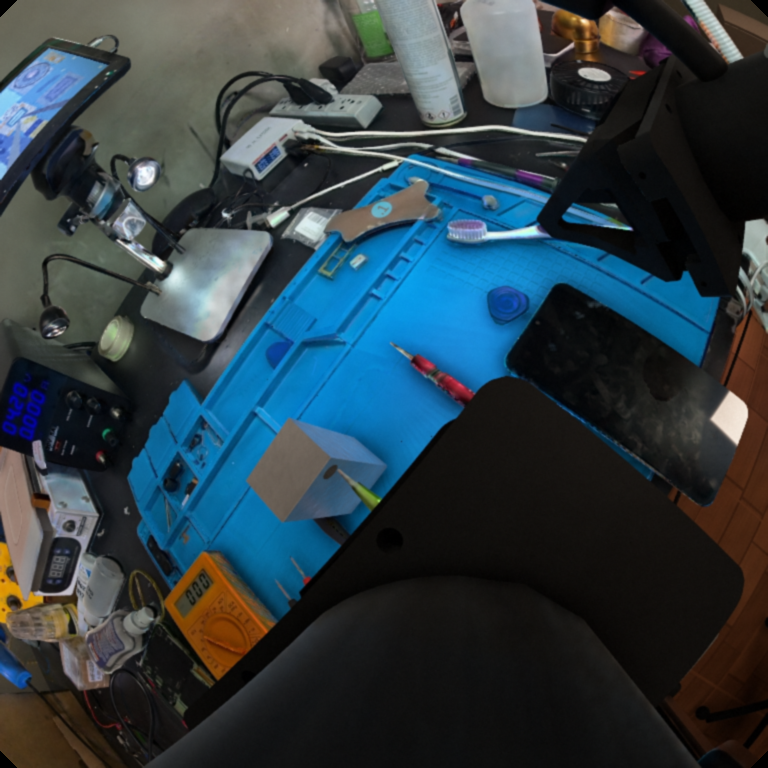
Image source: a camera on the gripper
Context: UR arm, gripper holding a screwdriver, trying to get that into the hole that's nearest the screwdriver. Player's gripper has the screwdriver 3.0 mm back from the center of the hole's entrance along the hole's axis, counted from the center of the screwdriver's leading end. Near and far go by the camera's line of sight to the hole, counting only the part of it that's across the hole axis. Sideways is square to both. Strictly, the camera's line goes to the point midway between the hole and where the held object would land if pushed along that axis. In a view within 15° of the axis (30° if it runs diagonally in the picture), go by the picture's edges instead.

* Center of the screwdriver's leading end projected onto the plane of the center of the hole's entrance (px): [333, 465]
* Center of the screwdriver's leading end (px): [338, 469]
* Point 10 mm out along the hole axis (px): [345, 486]
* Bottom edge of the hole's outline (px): [323, 479]
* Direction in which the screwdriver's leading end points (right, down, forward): [-0.72, -0.55, 0.42]
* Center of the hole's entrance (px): [330, 472]
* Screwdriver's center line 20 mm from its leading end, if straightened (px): [370, 498]
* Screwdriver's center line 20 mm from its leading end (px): [369, 499]
